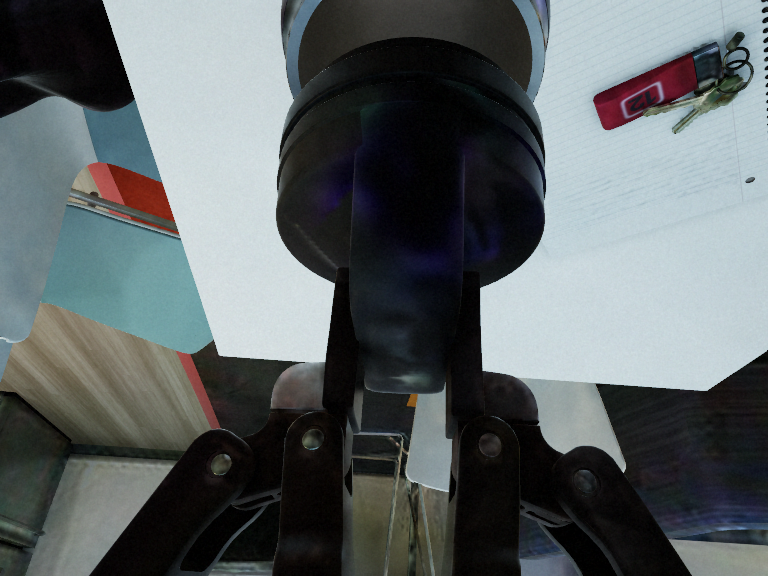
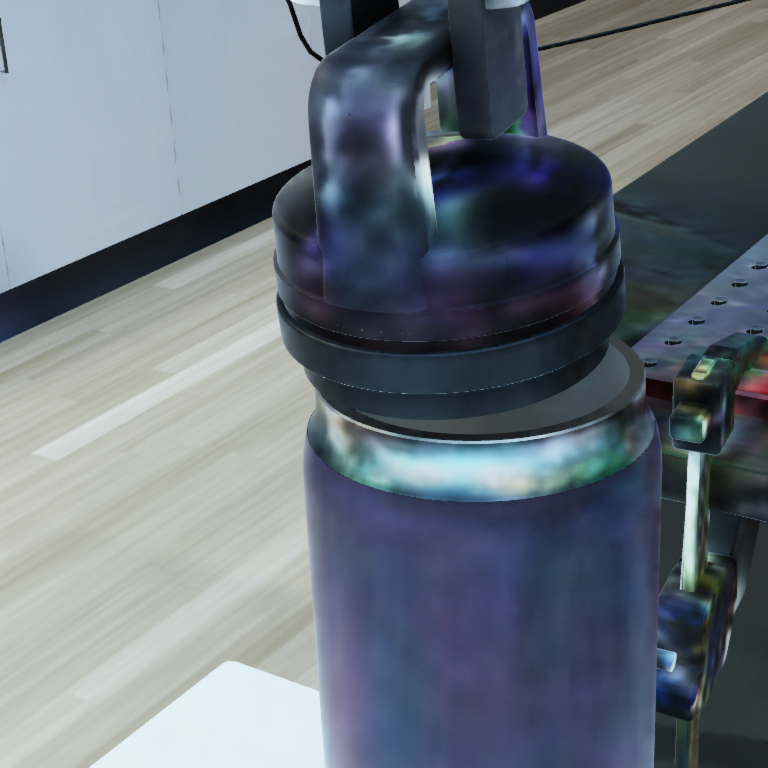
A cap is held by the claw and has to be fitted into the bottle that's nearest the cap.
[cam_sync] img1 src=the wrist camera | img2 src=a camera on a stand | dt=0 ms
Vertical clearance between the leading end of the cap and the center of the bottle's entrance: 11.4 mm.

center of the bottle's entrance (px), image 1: (413, 79)
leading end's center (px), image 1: (411, 136)
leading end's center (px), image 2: (455, 343)
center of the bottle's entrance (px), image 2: (479, 370)
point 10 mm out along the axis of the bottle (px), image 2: (478, 330)
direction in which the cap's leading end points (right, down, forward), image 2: [0.11, 0.88, 0.47]
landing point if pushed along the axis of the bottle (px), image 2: (456, 389)
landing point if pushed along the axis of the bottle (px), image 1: (411, 112)
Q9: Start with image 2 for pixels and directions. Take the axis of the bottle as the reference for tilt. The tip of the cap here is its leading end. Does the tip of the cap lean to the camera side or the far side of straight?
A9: It leans to the far side, by 5°.
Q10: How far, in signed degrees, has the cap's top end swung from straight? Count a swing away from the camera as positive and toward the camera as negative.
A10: -5°
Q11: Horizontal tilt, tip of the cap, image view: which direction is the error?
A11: Right
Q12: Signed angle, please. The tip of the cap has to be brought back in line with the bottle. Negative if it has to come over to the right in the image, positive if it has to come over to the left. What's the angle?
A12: 3°
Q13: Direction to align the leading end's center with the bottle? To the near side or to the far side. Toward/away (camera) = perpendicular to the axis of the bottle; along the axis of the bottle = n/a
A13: far side
